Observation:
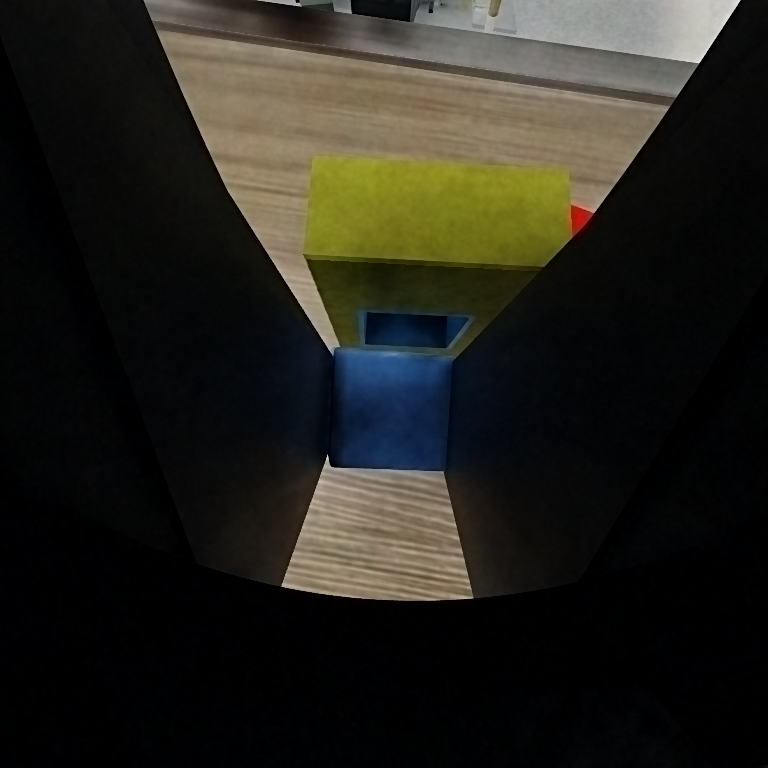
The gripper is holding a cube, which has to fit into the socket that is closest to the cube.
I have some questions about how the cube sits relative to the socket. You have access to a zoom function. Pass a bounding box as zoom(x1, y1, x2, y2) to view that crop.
zoom(110, 120, 530, 540)
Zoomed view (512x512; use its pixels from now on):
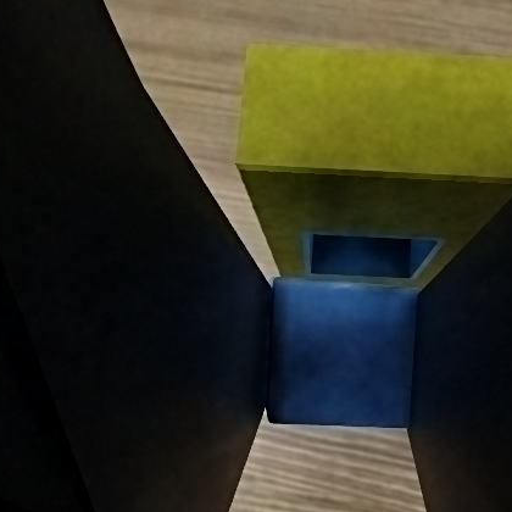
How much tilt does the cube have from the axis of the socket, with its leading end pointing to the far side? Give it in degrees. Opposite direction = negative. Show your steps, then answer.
If it were straight, the cube would be seen about 74° from end-on
It's seen about 90° from end-on
Its rear end leans 90 - 74 = 16° to the far side, so its leading end points to the near side
So: -16
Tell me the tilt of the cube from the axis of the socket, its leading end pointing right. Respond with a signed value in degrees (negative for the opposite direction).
2
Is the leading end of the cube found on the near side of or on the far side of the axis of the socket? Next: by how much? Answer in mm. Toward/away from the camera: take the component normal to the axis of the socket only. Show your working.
Leading end at x=337, y=281, socket at x=366, y=259
Gap along the axis ≈ 12.0 mm
Pushed straight in, it lands at x=339, y=230
Its miss has a component of 27.9 px to the near side
Scale that way ≈ 1.45 px/mm
Offset = 27.9 / 1.45 = 19.2 mm
So: 19.2 mm to the near side
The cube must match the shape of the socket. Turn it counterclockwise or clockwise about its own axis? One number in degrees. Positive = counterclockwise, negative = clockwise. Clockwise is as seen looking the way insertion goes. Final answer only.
9
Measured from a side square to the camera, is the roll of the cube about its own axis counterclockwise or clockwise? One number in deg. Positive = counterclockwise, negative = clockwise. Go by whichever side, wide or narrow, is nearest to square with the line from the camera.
-10
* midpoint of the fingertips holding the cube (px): x=334, y=331
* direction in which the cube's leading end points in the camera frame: [0.07, -0.99, -0.10]
